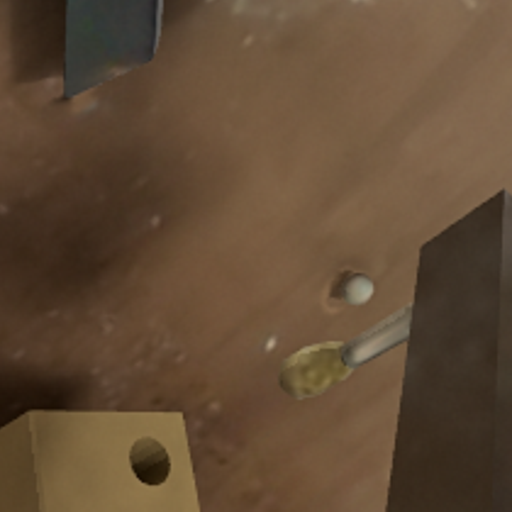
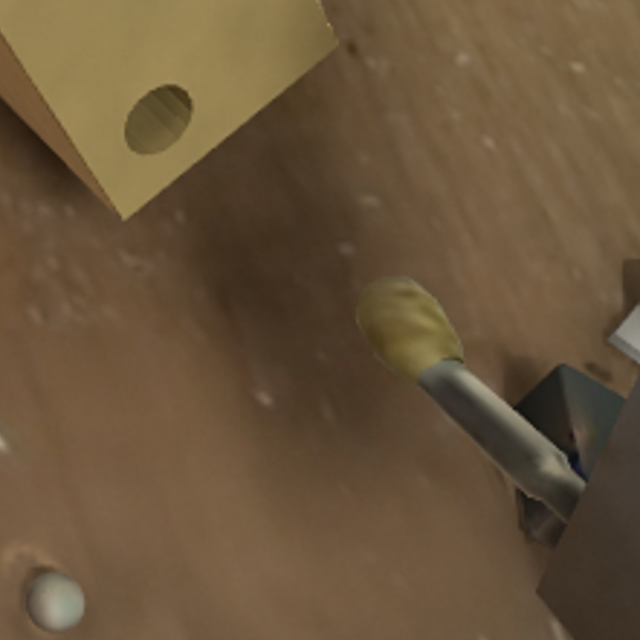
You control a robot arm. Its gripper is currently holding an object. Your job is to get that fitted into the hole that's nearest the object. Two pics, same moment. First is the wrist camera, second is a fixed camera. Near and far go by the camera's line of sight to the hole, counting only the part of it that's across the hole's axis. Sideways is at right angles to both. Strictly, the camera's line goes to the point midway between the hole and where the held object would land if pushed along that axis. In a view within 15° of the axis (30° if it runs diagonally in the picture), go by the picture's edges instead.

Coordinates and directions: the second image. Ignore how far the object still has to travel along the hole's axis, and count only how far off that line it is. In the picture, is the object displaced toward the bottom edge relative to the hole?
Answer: No
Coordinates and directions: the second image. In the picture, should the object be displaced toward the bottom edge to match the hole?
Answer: Yes
